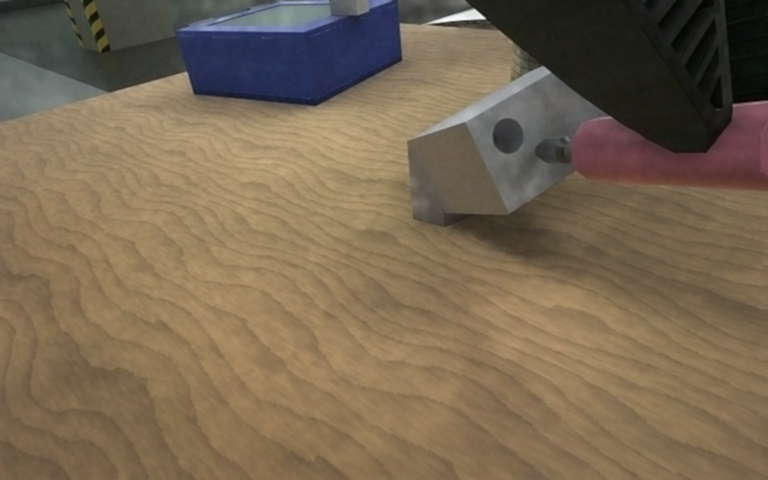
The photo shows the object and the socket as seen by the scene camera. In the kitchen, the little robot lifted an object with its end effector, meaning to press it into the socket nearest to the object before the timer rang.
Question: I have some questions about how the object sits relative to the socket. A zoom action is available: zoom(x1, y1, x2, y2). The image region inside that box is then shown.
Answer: zoom(470, 80, 650, 260)
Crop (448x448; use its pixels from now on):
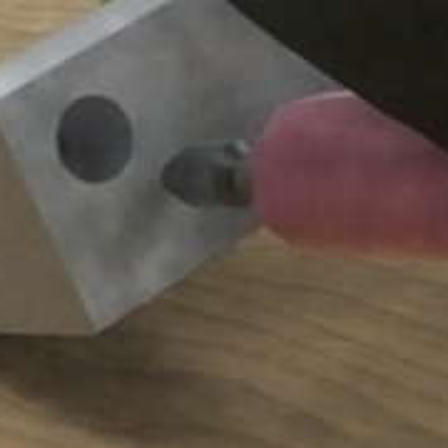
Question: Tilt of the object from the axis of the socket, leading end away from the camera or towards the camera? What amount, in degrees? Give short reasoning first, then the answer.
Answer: If it were straight, the object would be seen about 35° from end-on
It's seen about 36° from end-on
Its rear end leans 36 - 35 = 1° away from the camera, so its leading end points towards the camera
So: towards, 1°
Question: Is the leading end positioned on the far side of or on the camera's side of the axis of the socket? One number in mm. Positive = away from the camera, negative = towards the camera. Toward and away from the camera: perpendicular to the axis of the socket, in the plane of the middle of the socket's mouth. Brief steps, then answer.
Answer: Leading end at (173, 176), socket at (94, 139)
Gap along the axis ≈ 1.1 mm
Pushed straight in, it lands at (166, 177)
Its miss has a component of 65.0 px away from the camera
Scale that way ≈ 9.24 px/mm
Offset = 65.0 / 9.24 = 7.0 mm
So: 7.0
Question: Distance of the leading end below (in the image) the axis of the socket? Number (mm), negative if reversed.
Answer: 4.8
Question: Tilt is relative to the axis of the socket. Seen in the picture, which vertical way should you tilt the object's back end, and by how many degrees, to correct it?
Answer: Up, 5°
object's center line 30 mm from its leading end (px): (426, 170)
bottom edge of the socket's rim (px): (102, 183)
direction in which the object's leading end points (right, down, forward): [-0.35, -0.14, 0.93]
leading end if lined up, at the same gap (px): (101, 138)
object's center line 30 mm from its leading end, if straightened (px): (416, 135)
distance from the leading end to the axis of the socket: 8.5 mm
